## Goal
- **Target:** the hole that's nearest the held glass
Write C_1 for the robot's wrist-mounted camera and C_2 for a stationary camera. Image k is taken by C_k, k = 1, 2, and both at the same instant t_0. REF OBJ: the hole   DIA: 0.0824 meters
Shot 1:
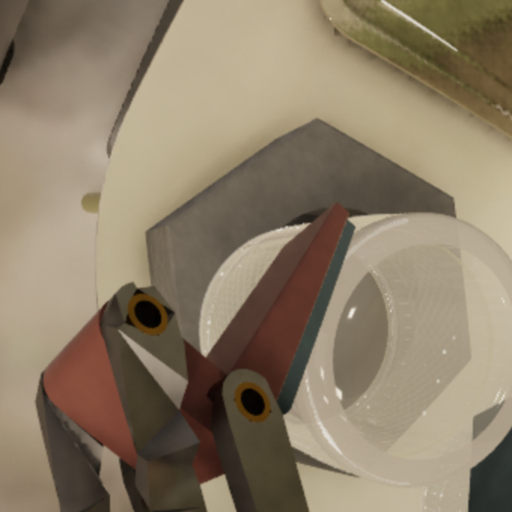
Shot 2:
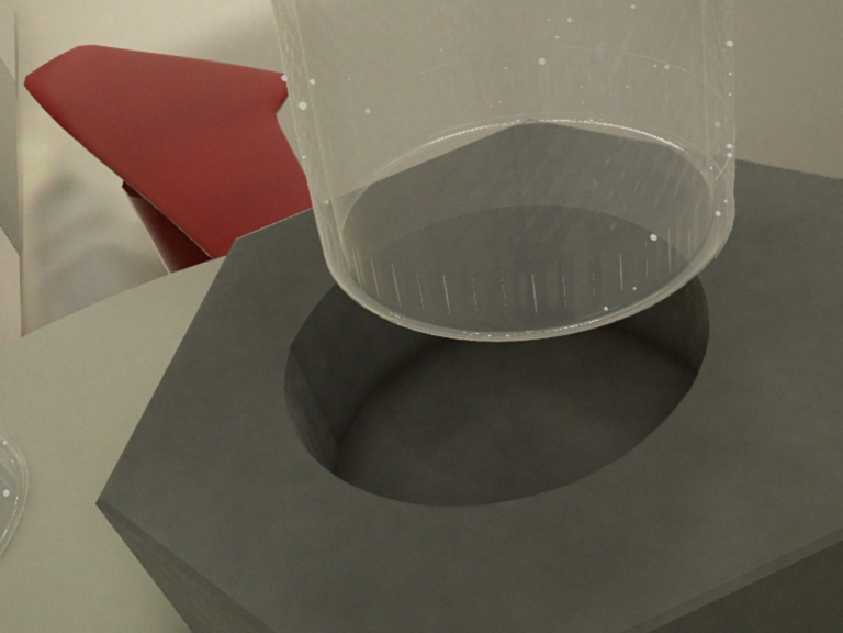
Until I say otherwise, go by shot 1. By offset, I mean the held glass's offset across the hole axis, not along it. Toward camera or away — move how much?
20.4 mm away from the camera.
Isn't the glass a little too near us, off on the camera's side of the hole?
Yes
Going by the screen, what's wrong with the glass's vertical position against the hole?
It's low
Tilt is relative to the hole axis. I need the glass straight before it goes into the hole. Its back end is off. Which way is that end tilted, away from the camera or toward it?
Toward the camera.
